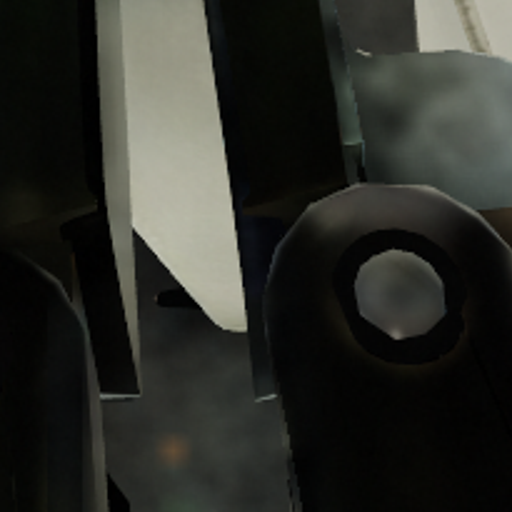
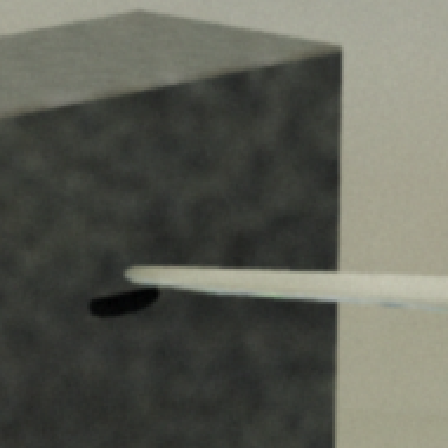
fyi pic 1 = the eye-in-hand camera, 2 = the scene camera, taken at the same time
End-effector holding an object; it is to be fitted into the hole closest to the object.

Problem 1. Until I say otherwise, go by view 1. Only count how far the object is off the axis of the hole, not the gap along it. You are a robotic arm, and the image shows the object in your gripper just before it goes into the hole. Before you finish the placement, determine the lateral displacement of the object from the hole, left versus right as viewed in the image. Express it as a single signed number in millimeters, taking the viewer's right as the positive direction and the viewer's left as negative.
+4 mm

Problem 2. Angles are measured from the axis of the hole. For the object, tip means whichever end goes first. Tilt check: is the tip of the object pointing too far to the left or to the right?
right

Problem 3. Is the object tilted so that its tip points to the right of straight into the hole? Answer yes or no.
yes

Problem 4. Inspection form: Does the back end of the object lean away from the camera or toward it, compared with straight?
The back end leans 4° toward the camera.

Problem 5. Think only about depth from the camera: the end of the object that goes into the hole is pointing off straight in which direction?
Away from the camera

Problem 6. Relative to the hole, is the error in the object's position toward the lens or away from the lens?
Toward the lens

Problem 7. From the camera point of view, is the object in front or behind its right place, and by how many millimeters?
In front, 3 mm

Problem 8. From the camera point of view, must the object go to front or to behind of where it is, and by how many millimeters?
To behind, 3 mm
